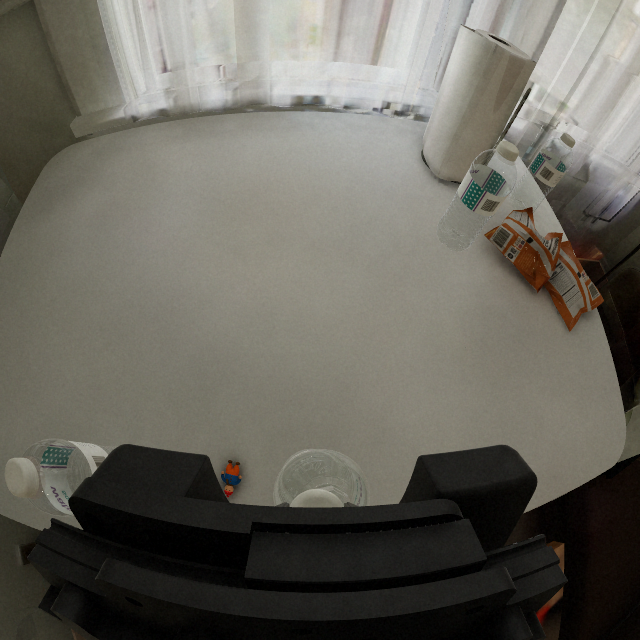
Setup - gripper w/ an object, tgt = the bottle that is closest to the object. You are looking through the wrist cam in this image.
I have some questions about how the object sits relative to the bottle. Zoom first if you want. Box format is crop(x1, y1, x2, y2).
crop(270, 440, 400, 570)
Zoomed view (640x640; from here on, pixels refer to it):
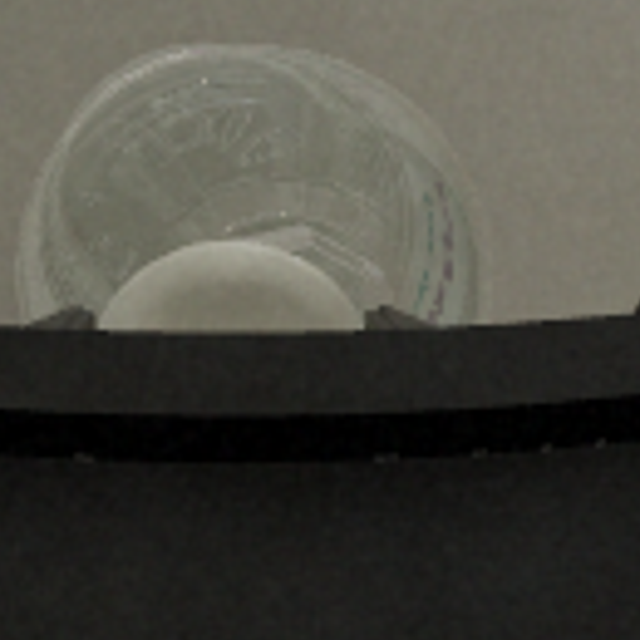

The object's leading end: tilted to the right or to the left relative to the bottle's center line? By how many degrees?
4 degrees right

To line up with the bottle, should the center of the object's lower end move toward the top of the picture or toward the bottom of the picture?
Up

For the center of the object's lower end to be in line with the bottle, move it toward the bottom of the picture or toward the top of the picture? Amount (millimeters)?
2.8 mm up
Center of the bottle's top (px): x=294, y=336
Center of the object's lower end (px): x=230, y=370
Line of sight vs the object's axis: 7 degrees
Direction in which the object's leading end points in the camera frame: [-0.01, 0.47, 0.88]
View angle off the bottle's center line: 13 degrees
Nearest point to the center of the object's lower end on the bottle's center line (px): x=299, y=344
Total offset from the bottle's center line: 7.6 mm
